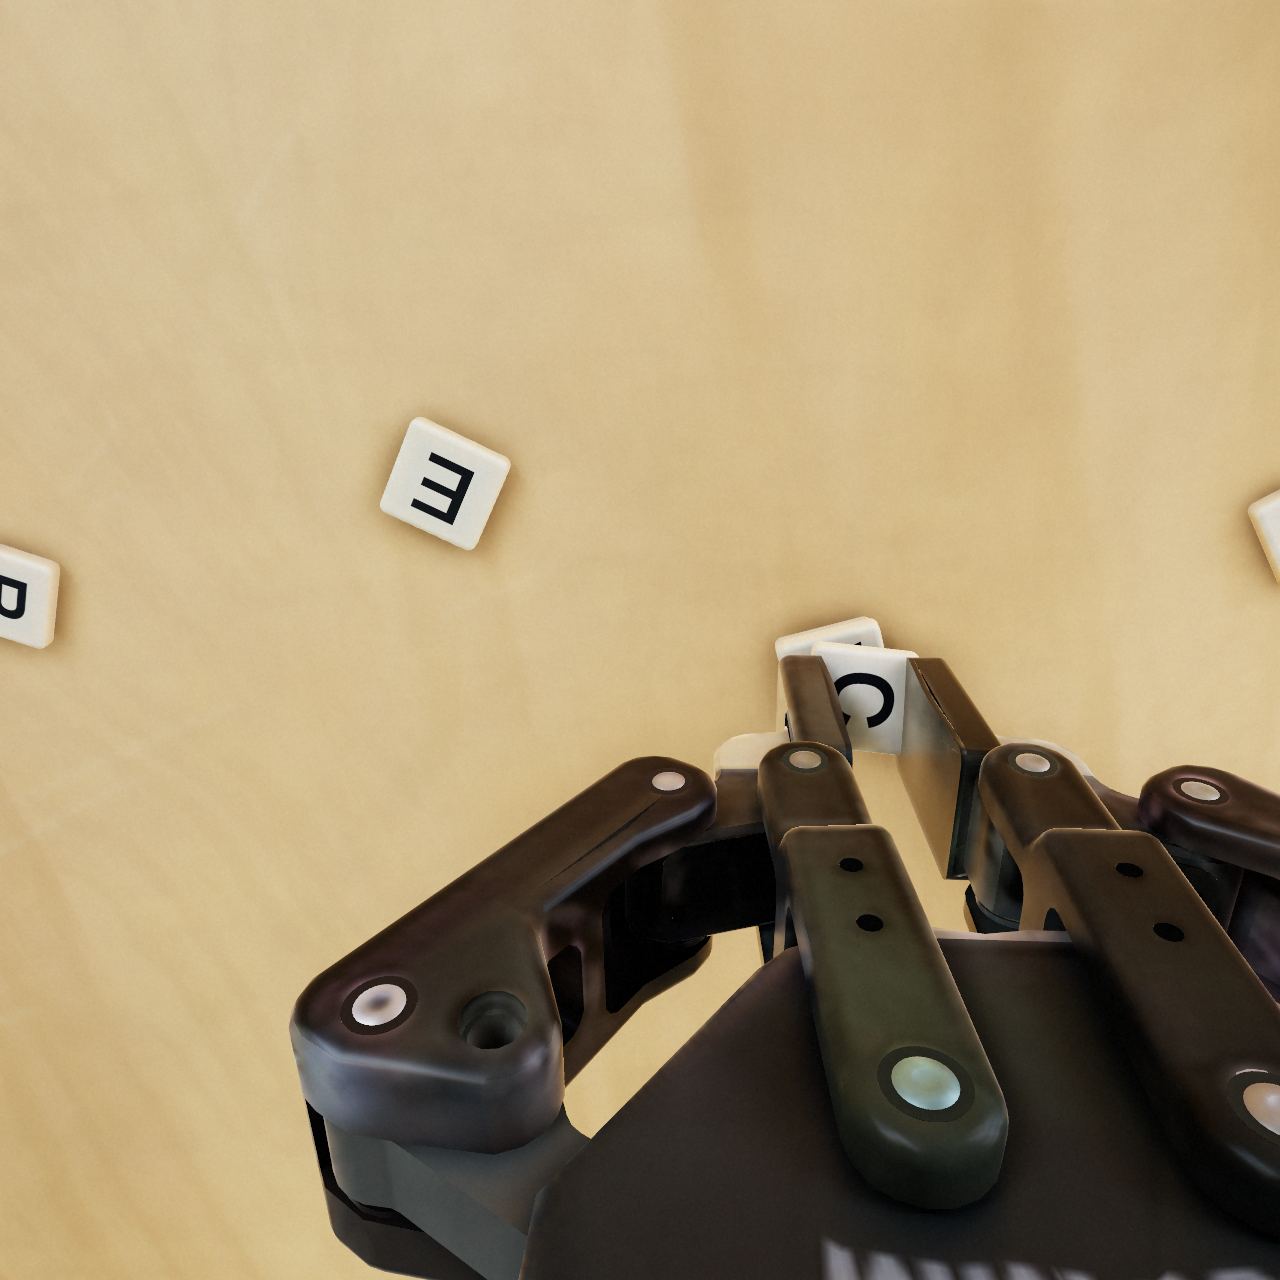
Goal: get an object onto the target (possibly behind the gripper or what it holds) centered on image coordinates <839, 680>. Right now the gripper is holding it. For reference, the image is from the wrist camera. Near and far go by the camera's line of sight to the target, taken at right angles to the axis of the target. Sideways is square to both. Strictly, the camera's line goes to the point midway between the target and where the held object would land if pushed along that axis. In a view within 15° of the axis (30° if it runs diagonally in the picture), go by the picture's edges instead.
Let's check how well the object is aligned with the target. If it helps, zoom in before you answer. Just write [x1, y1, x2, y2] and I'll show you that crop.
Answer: [750, 540, 970, 760]
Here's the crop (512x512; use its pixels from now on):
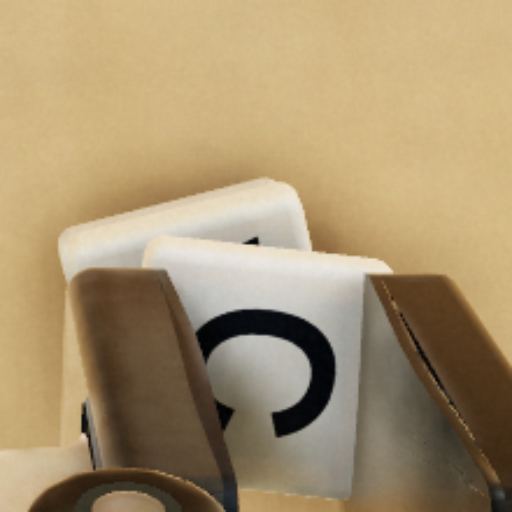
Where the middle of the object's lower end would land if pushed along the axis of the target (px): (233, 315)
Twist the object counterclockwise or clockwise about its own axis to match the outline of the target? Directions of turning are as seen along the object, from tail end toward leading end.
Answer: Counterclockwise
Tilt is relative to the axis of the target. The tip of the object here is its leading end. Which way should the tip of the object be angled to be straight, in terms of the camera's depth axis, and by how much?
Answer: Toward the camera, 9.2°
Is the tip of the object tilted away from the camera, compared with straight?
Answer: Yes
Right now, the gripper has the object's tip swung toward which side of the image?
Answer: Left
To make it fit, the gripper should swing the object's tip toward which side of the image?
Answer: Right
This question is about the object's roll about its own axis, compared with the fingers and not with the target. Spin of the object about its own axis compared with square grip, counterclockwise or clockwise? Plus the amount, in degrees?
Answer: Clockwise, 6.1°
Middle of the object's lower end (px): (248, 360)
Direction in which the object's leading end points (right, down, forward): [0.05, -0.26, 0.96]
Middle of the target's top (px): (208, 326)
